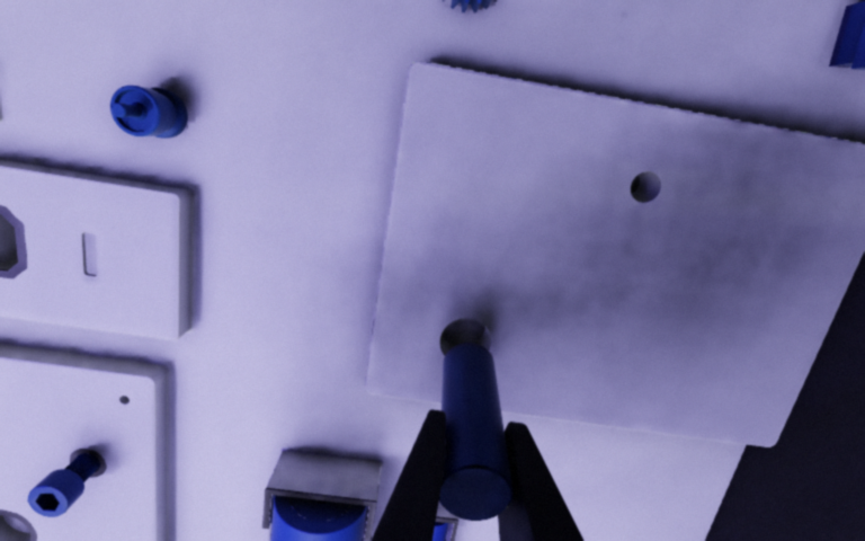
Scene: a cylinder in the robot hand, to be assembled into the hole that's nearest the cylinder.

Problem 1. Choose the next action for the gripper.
Tilt the cylinder's back end 4.4° right and 4.2° towards the camera, pivoting on its leading end. Shift the cylinder 0.36 cm towards the camera. Then slide it straight in.
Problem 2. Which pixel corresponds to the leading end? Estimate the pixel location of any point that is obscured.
(468, 364)
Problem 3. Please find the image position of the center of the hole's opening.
(465, 342)
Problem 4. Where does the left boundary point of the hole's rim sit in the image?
(440, 347)
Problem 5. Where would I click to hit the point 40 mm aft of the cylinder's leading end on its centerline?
(473, 461)
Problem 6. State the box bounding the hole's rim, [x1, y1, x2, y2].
[440, 319, 491, 364]
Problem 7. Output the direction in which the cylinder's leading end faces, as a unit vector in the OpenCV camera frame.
[0.04, -0.37, 0.93]
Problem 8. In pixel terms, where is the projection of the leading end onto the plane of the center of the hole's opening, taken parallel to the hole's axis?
(466, 352)
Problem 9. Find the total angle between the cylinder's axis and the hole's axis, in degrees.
6.1°
